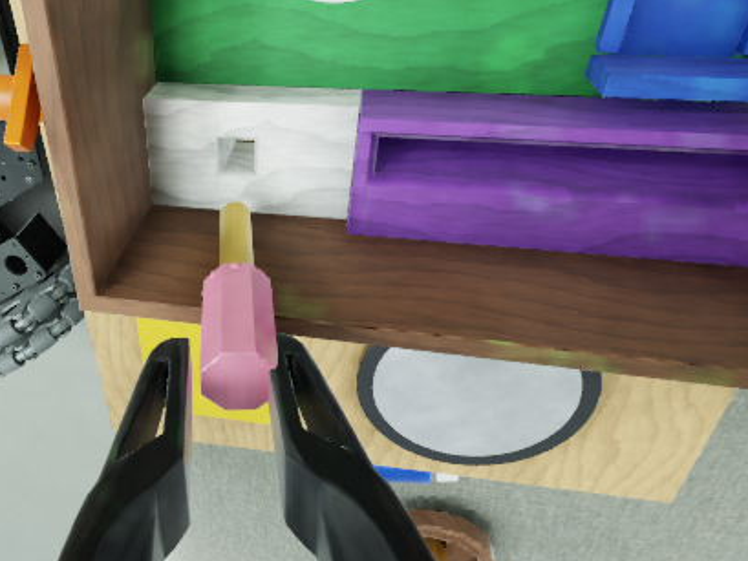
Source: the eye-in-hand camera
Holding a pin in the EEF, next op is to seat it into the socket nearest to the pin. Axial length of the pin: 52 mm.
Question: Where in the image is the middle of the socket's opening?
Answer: (237, 157)

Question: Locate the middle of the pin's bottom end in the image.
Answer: (235, 208)

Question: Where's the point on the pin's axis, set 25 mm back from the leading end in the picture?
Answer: (236, 275)

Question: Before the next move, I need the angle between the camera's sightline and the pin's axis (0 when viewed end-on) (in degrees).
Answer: 28

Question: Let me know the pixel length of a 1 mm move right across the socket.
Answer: 4.7

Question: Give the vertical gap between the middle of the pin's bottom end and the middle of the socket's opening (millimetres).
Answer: 8.7

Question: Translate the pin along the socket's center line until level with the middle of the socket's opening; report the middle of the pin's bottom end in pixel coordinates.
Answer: (242, 189)

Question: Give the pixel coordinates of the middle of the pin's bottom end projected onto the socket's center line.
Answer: (229, 175)

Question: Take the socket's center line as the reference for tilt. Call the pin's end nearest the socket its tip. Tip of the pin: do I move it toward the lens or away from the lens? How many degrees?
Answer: Toward the lens, 5°

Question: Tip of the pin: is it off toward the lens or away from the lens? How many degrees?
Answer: Away from the lens, 5°

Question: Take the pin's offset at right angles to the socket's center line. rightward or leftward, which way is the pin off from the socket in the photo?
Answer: rightward

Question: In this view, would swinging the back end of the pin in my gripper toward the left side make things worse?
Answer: No

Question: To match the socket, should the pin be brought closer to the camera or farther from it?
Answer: Closer
